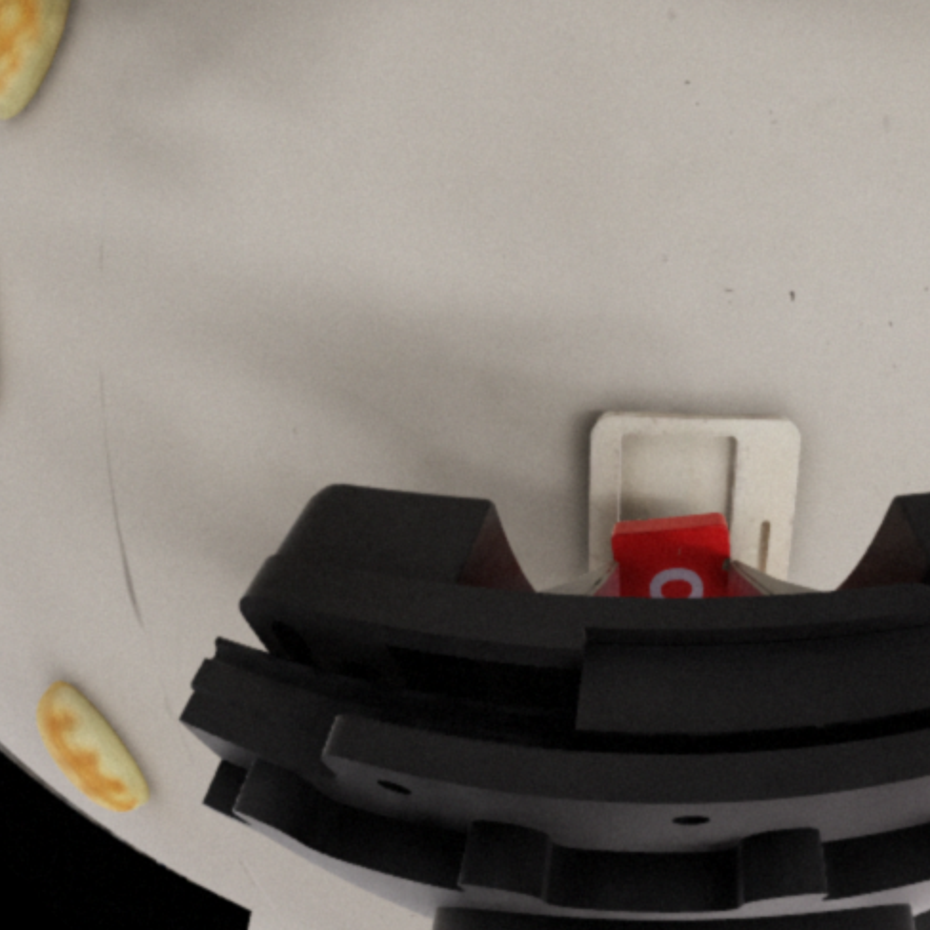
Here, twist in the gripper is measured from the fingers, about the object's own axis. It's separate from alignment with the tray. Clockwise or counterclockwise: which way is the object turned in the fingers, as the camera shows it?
counterclockwise
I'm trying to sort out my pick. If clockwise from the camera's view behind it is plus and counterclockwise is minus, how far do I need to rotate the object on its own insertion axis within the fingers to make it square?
6°
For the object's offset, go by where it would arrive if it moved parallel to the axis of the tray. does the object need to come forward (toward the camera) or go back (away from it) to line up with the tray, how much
forward, 2.7 mm
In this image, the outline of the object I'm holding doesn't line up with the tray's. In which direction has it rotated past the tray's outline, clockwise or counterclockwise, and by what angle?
Counterclockwise, 8°.
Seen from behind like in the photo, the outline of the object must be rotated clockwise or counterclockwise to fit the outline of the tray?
clockwise
